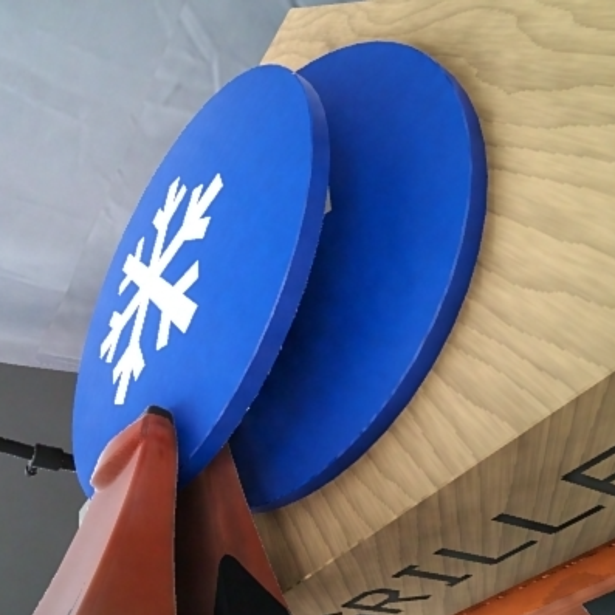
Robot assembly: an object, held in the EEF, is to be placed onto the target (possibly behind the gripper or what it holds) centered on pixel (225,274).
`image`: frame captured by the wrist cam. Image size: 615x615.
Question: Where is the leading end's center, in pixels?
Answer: x=161, y=287

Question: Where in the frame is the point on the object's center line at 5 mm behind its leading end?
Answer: x=149, y=282

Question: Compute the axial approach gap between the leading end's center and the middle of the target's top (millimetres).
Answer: 16 mm

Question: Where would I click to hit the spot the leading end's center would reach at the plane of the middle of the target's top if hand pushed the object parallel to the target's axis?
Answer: x=199, y=301

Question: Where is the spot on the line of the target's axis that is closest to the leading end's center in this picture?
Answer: x=184, y=258

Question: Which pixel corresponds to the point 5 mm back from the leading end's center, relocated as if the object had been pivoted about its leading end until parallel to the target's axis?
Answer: x=149, y=282

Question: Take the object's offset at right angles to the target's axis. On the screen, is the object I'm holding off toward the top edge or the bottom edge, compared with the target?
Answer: bottom

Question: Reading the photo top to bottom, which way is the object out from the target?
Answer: Toward the bottom

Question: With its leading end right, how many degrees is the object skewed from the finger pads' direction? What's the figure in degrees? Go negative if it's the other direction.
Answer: 82

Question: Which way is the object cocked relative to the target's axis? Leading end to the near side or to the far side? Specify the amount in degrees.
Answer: Near side, 1°

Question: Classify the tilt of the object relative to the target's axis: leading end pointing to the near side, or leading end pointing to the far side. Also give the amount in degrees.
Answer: Near side, 1°

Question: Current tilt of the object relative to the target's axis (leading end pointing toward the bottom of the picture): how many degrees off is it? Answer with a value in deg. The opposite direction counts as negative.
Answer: 1

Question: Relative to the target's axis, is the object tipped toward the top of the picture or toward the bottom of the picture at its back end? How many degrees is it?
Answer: Up, 1°

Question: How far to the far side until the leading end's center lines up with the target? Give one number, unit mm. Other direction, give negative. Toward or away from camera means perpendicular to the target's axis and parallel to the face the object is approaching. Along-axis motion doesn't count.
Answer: -10

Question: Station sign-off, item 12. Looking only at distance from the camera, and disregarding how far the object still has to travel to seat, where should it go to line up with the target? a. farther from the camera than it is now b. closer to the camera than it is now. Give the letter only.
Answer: b
